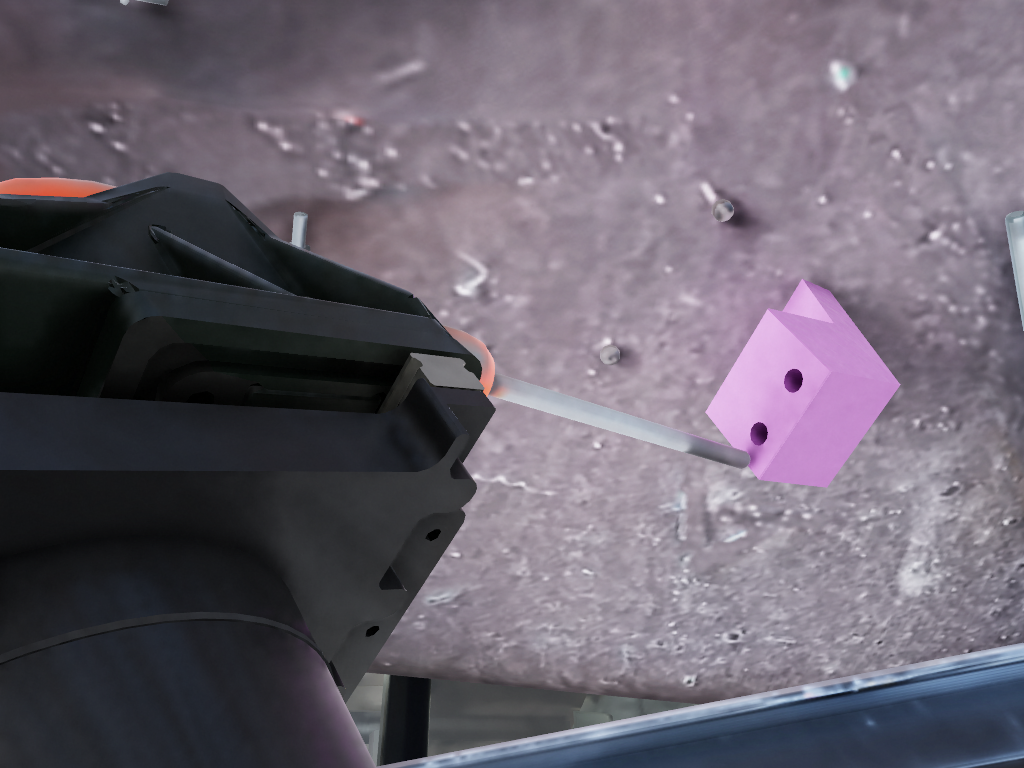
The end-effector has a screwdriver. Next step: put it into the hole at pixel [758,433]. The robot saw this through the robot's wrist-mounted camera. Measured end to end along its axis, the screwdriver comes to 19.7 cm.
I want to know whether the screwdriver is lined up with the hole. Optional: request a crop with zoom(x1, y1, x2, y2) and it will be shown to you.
zoom(650, 390, 810, 550)
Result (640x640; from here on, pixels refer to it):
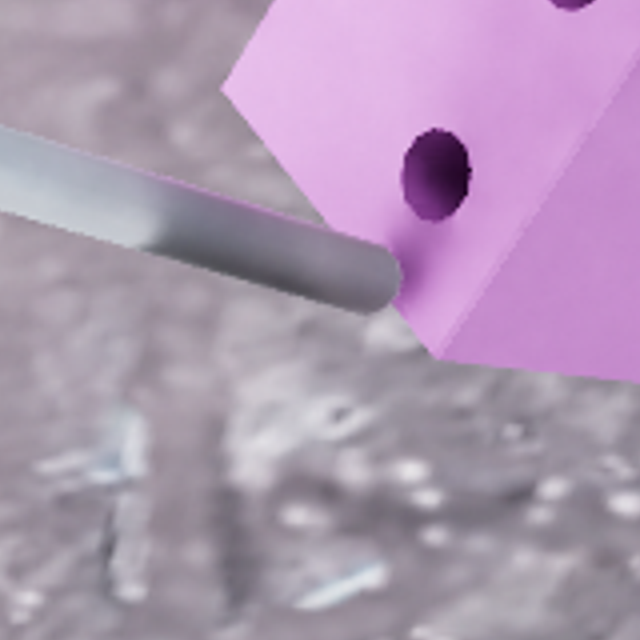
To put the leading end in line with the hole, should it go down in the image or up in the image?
up
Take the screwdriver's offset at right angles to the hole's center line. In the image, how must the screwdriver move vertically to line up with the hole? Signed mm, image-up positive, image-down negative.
+8.1 mm
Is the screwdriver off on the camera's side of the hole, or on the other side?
the other side
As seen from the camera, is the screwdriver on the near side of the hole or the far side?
far
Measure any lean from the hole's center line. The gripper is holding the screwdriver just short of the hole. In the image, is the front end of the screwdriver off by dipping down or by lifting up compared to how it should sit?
down
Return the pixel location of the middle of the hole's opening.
(435, 175)
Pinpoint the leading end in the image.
(383, 283)
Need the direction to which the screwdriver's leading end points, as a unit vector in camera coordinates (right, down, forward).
[0.83, 0.26, 0.48]
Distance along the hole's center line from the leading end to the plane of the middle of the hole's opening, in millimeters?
0.2 mm
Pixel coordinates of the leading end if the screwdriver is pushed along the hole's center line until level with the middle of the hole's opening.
(385, 284)
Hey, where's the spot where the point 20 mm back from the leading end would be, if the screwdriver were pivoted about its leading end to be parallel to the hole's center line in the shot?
(164, 256)
